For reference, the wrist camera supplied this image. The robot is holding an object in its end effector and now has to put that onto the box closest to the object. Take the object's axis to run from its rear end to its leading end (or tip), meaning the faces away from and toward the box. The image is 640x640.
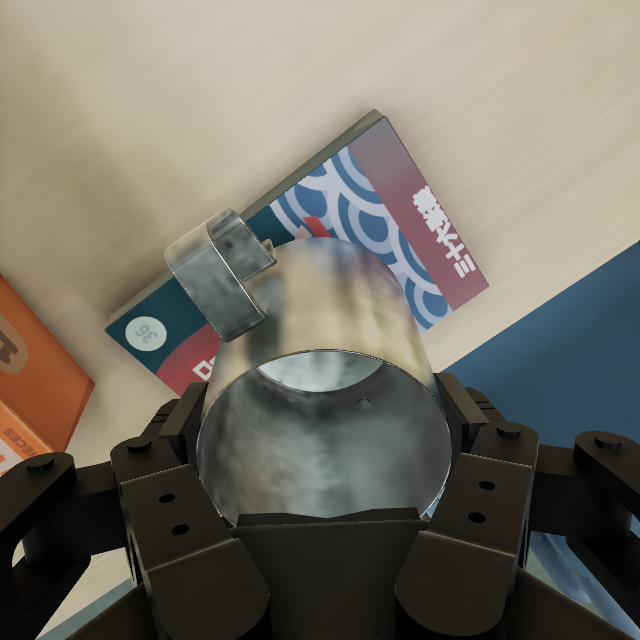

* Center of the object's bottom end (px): (319, 321)
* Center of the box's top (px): (308, 307)
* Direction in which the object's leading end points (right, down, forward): [-0.02, -0.42, 0.91]
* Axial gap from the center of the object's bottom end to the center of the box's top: 27 mm
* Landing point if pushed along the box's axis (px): (307, 293)
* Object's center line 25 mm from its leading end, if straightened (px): (332, 354)

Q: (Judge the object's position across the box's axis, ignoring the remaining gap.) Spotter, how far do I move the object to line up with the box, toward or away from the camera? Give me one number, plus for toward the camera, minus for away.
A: -7 mm

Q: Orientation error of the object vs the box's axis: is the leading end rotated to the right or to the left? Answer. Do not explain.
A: Right

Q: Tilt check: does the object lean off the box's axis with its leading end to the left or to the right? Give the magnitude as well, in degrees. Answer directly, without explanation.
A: 8.5 degrees right

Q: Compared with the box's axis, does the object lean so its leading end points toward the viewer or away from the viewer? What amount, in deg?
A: 5.8 degrees away

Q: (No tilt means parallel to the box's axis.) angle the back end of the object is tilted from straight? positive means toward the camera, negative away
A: +5.8°
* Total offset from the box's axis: 7 mm
